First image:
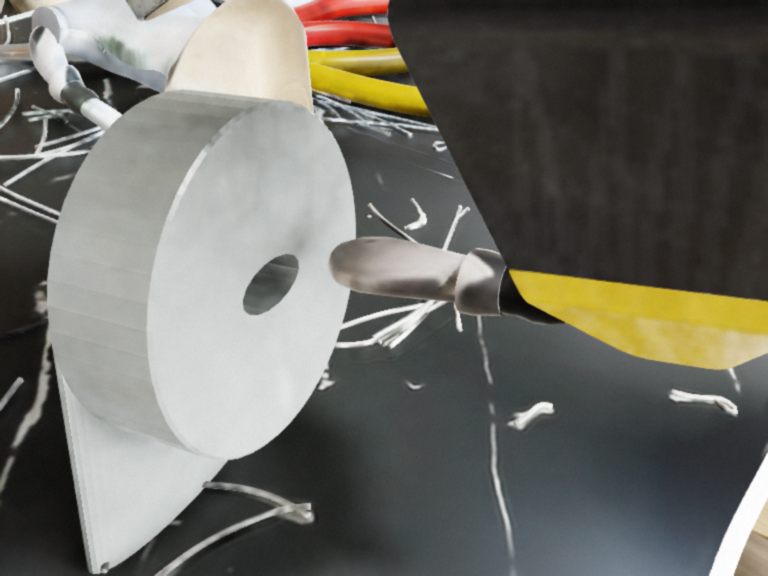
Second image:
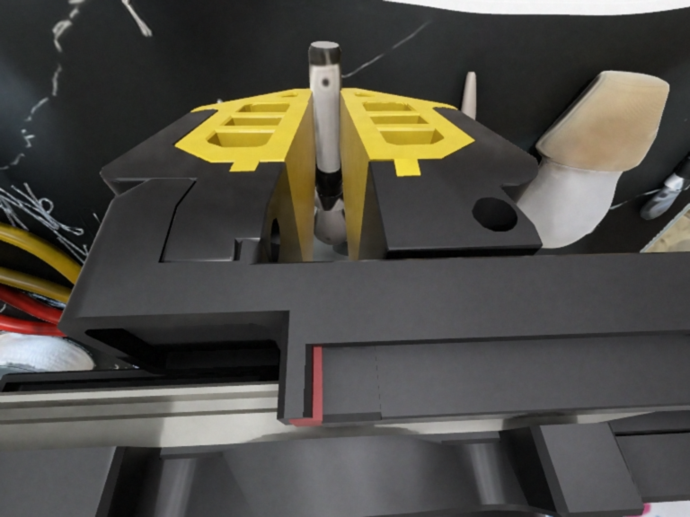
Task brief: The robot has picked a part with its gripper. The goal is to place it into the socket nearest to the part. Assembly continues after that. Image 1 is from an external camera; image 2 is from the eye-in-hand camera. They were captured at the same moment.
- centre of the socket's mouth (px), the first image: (272, 284)
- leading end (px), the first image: (333, 257)
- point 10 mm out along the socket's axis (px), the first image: (318, 294)
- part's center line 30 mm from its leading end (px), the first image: (483, 283)
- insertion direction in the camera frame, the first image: [-0.89, -0.19, 0.41]
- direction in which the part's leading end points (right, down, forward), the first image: [-0.90, -0.17, 0.41]
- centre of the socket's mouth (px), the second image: (351, 248)
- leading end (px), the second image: (331, 242)
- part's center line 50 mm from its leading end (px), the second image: (329, 154)
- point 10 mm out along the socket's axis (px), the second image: (352, 235)
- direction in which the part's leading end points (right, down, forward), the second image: [-0.02, 0.56, 0.83]
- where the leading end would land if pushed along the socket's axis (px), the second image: (332, 252)
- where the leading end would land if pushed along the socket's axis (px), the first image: (297, 250)
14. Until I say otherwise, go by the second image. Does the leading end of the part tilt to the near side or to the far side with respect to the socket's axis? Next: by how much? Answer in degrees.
far side, 1°
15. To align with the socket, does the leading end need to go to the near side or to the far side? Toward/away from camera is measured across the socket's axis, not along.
far side
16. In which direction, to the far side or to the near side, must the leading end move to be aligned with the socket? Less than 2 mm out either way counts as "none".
far side
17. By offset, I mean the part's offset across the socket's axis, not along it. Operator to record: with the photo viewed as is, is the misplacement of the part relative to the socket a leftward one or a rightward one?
Leftward
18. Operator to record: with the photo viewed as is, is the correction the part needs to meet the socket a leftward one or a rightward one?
Rightward
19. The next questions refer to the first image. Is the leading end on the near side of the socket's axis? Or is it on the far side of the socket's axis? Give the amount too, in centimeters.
far side, 0.7 cm
